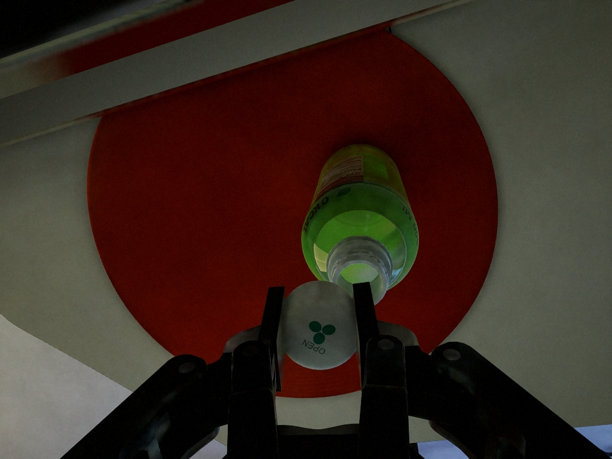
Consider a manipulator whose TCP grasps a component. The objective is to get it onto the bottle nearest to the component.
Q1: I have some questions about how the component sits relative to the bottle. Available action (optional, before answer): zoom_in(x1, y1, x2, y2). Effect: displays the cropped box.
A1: zoom_in(210, 180, 440, 410)
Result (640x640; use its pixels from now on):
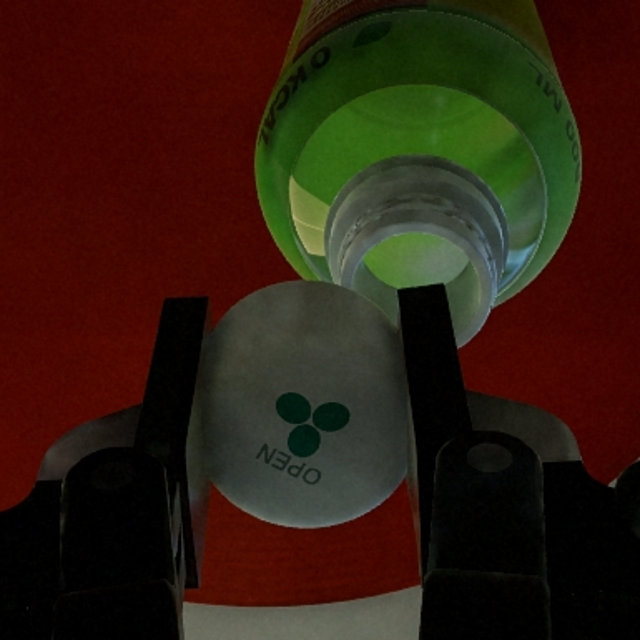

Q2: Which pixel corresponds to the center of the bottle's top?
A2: x=415, y=292

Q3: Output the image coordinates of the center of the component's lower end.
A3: x=305, y=372

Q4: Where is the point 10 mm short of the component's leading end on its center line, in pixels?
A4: x=305, y=407

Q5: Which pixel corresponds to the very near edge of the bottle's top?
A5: x=422, y=220

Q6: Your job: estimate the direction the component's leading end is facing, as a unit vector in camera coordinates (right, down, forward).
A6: [0.02, -0.31, 0.95]

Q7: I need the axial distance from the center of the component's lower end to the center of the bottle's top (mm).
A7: 28

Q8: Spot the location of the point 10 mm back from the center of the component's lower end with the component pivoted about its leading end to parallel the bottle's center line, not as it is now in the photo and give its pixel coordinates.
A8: x=299, y=408

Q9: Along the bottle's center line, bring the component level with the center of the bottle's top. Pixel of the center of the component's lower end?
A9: x=319, y=288

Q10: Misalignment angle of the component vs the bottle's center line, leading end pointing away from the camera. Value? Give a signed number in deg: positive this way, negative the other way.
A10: +1

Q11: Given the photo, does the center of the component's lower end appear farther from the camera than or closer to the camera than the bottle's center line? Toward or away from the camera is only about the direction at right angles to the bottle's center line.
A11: Farther

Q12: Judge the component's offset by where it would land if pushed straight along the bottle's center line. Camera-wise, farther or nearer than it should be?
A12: Farther
